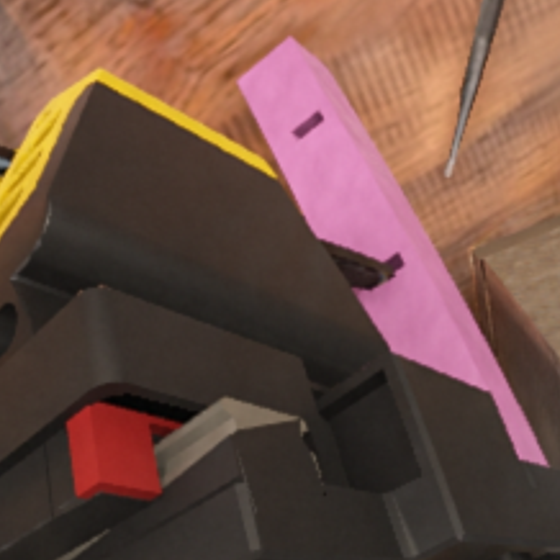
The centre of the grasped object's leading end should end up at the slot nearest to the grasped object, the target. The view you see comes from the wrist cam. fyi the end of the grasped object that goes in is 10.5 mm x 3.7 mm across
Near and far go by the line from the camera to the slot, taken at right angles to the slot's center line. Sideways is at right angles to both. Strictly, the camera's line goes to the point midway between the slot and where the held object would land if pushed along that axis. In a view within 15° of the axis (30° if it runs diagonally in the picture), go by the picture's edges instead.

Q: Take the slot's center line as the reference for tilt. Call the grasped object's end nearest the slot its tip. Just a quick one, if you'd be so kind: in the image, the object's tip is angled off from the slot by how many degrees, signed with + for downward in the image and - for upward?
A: -7°

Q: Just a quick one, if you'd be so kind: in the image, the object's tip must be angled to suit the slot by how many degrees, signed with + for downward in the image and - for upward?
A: +7°

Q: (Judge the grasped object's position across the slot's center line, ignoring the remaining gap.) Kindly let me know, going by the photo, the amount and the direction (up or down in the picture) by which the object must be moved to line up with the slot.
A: Up, 2.5 mm

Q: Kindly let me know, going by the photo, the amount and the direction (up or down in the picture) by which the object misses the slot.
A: Down, 2.5 mm

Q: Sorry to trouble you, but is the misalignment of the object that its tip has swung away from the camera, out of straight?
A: No

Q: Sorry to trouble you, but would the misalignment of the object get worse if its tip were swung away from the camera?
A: No

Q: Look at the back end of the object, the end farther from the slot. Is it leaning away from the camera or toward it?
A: Away

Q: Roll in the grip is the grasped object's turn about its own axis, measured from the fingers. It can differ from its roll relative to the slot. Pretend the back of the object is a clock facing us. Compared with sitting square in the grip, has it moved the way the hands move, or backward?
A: It has moved the way the hands move, 8°.

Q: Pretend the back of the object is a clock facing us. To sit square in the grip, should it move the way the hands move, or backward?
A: It should move backward, 8°.

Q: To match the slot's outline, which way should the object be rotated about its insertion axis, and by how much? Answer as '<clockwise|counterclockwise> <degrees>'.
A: counterclockwise 8
